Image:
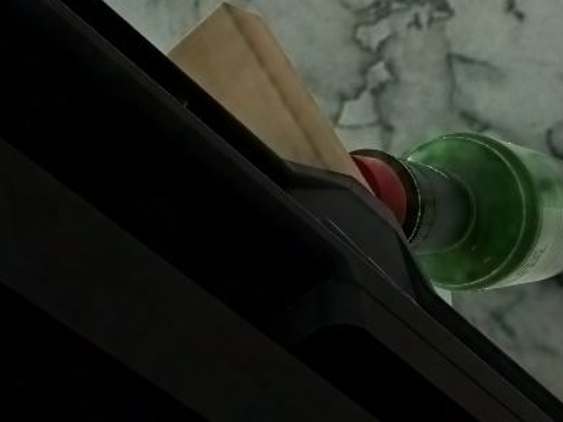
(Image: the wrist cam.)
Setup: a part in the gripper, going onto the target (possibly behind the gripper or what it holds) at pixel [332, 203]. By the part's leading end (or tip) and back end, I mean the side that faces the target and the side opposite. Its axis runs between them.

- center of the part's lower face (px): (309, 204)
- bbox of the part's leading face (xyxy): [175, 15, 467, 409]
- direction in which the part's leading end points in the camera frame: [0.45, 0.05, 0.89]
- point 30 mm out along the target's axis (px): (264, 198)
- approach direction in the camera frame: [0.46, 0.06, 0.88]
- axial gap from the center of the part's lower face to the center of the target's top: 26.0 mm
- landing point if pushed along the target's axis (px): (364, 208)
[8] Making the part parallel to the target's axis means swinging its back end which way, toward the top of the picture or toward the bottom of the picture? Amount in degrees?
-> up, 0.4°
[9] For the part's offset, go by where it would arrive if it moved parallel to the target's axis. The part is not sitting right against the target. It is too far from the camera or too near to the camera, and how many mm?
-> Too near to the camera, by 7.8 mm.
